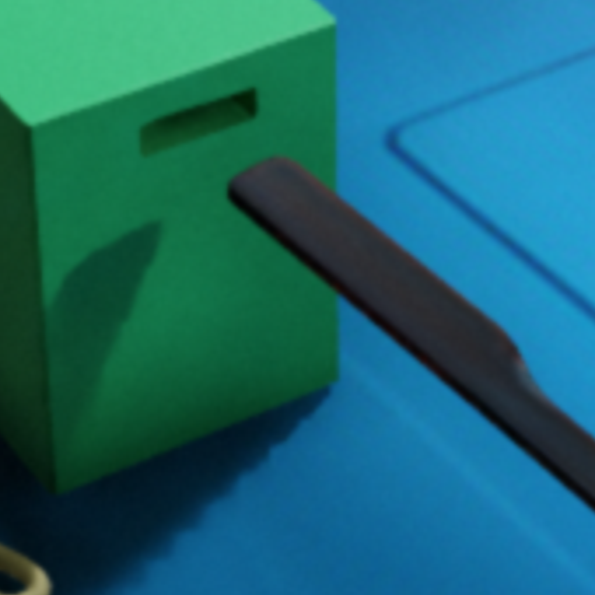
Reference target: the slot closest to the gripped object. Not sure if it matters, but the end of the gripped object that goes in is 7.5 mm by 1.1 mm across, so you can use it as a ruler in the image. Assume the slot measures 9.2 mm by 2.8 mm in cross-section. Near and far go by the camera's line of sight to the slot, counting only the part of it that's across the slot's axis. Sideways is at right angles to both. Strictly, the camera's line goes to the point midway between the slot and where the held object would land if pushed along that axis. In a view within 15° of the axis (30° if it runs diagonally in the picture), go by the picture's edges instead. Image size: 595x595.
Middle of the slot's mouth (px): (199, 121)
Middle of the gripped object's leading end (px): (250, 167)
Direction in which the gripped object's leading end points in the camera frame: [-0.64, -0.49, 0.59]
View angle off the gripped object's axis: 54°
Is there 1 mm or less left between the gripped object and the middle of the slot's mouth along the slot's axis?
No
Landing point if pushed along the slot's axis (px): (197, 117)
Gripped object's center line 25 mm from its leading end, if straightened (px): (461, 369)
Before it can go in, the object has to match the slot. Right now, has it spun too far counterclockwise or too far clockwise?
clockwise
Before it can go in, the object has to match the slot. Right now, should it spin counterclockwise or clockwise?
counterclockwise
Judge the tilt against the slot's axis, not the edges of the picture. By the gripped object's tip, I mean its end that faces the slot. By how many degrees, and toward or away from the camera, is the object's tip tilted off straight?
10 degrees, toward the camera.
